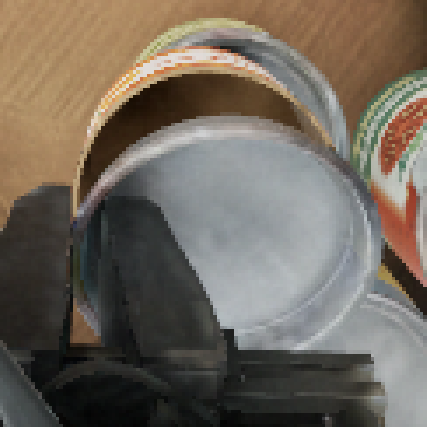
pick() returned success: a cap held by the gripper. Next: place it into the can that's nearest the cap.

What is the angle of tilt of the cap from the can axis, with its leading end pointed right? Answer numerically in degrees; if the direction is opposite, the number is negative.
-4

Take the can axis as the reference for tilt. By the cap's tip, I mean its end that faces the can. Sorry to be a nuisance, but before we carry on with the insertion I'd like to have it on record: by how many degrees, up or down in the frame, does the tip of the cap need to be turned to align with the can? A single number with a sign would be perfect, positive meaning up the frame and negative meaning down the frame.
-27°
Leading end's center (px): (219, 228)
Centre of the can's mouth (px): (210, 205)
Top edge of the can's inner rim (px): (209, 69)
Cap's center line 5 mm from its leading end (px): (223, 245)
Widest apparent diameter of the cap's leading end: 276 px
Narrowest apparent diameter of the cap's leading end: 216 px
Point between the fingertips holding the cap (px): (85, 236)
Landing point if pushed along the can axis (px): (213, 207)
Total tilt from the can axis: 27°
